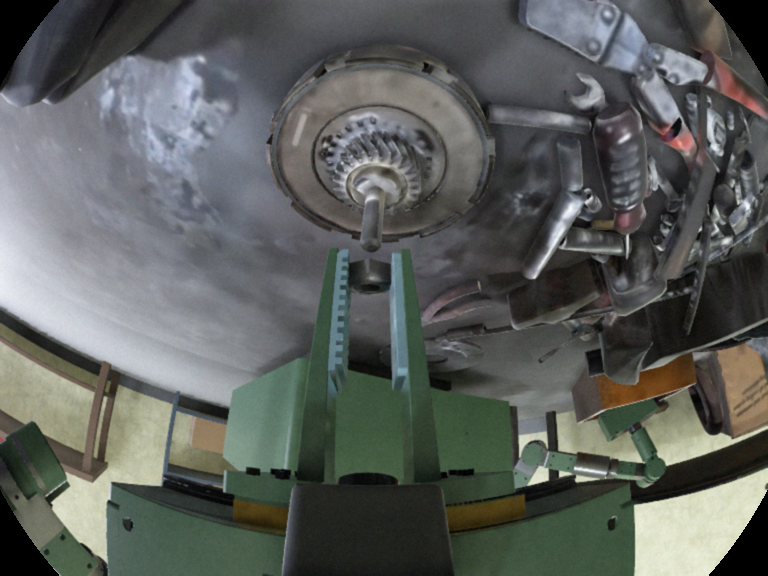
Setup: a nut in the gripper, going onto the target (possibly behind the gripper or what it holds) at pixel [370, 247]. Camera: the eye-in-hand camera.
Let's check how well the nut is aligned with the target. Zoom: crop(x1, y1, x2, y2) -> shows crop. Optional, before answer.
crop(320, 220, 420, 320)
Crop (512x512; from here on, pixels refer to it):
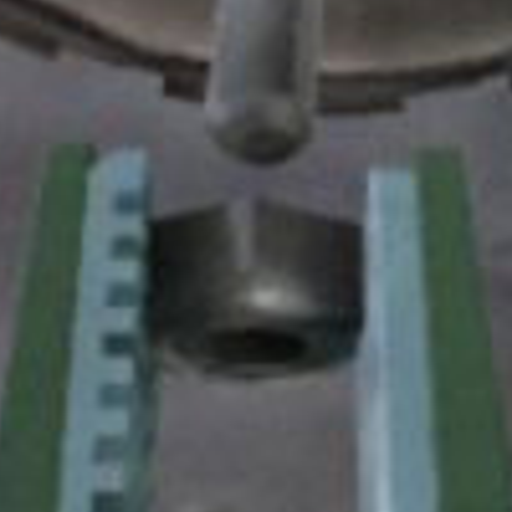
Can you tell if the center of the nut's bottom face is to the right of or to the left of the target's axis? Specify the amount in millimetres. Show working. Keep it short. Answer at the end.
Leading end at (252, 250), target at (256, 141)
Gap along the axis ≈ 11.2 mm
Pushed straight on, it lands at (263, 138)
Its miss has a component of 6.2 px to the right
Scale that way ≈ 12.23 px/mm
Offset = 6.2 / 12.23 = 0.5 mm
So: 0.5 mm right
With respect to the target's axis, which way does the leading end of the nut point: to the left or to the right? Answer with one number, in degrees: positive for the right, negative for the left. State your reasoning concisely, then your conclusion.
Leading end at (252, 250)
10 mm back along its center line: (251, 372)
If it were straight, that would be at (242, 361)
The difference has a component of 10.0 px to the right
At about 13.4 px/mm, that's 10.0 / 13.4 = 0.7 mm
Its tail end leans asin(0.7 / 10) = 4° that way, so its leading end points to the left
So: -4
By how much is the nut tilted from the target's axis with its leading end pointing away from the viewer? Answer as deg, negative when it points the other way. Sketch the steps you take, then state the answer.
If it were straight, the nut would be seen about 56° from end-on
It's seen about 67° from end-on
Its tail end leans 67 - 56 = 11° away from the viewer, so its leading end points toward the viewer
So: -11
